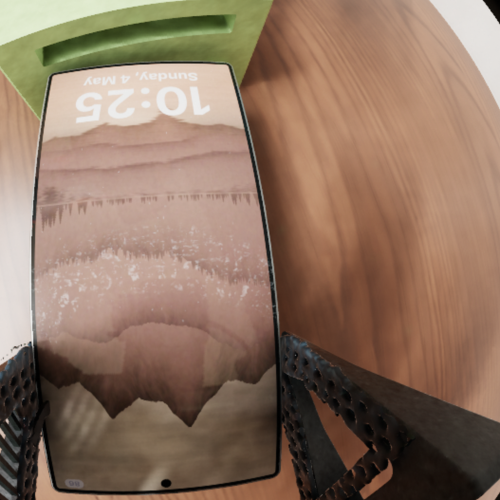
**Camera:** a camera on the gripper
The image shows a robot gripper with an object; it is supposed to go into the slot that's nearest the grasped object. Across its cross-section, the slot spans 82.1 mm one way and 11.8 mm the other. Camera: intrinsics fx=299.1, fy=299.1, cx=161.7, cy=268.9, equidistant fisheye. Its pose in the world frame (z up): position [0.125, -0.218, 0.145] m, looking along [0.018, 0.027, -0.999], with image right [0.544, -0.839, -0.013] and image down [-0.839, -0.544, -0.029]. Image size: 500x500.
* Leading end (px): (141, 67)
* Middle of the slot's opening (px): (137, 33)
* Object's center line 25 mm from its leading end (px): (142, 109)
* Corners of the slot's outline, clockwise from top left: (33, 50), (236, 14), (231, 32), (43, 67)
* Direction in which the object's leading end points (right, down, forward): [-0.05, -0.99, 0.15]
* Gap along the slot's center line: 7.7 mm
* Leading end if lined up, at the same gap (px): (140, 45)
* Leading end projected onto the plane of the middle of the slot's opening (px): (138, 55)
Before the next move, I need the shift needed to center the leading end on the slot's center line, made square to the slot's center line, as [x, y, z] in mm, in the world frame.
[0.6, -0.6, 14.2]
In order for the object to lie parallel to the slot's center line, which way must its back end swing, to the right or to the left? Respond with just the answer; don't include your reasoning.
Right
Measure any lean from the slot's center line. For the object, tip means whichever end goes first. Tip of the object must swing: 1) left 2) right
1
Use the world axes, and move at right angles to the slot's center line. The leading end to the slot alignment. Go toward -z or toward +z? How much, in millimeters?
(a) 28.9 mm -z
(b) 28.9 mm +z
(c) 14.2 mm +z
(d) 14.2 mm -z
c
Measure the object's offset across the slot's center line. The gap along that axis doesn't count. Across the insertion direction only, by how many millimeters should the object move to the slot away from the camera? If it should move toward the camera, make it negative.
-14.1 mm
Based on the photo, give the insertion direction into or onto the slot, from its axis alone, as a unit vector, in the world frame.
[0.70, 0.71, 0.00]
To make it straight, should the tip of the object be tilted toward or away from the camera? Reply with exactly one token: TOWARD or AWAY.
TOWARD
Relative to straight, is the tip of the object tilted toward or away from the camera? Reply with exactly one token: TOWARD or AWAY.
AWAY
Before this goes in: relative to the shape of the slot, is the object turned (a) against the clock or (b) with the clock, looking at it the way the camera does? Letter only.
b
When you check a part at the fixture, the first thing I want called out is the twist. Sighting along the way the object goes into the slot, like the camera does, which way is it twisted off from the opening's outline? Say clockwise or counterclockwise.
clockwise
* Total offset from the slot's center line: 14.2 mm
